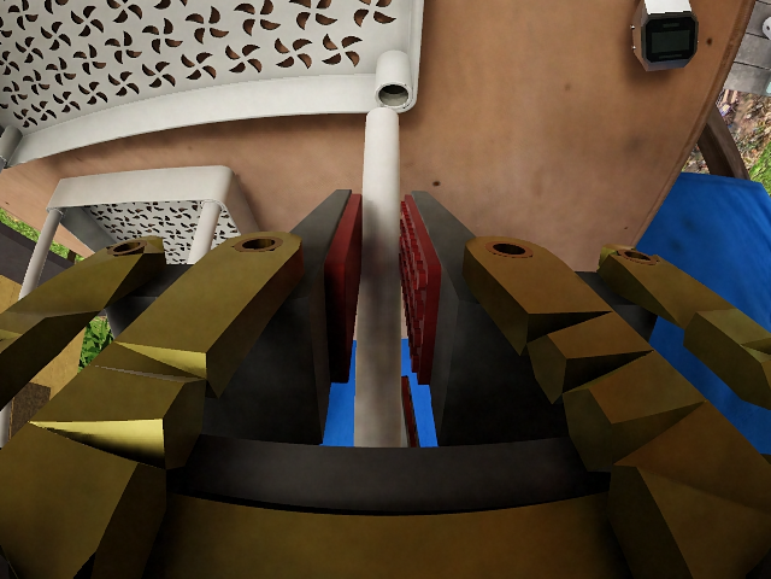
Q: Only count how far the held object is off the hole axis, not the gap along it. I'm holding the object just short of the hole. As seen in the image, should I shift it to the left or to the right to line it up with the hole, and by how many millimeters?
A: To the right, 4.1 mm

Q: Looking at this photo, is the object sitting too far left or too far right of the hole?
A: It's sitting too far left.

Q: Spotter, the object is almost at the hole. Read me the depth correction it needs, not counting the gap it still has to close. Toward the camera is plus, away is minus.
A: -4.1 mm
